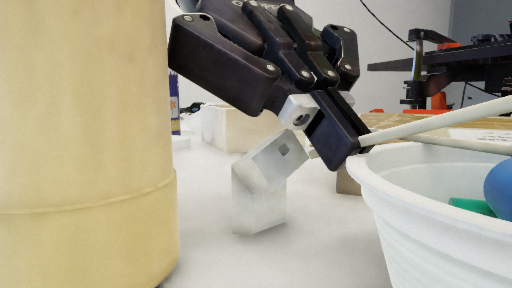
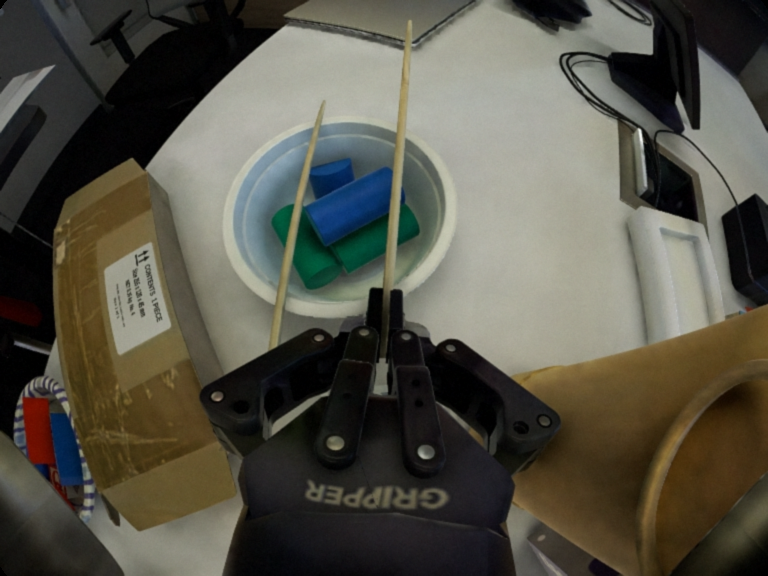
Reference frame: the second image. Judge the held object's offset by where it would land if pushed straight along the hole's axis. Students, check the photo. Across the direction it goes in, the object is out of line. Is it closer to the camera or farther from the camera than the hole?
Farther

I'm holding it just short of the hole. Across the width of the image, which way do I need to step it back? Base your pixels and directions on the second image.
To the right.

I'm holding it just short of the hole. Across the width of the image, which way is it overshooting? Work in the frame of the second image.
To the left.

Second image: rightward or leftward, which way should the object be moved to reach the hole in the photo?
rightward
